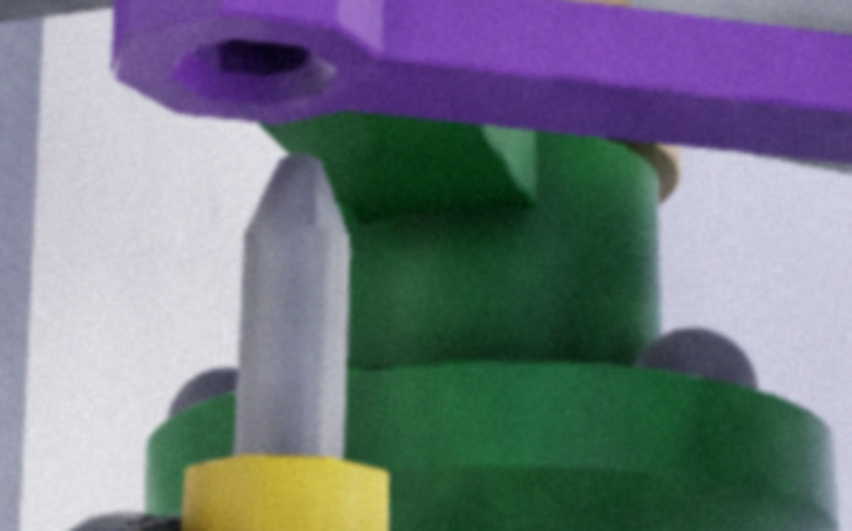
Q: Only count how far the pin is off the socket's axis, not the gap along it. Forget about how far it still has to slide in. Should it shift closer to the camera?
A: Yes
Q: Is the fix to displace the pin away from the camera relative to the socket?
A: No
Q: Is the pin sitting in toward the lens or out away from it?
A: out
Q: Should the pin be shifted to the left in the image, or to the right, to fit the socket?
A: It should be shifted to the left.
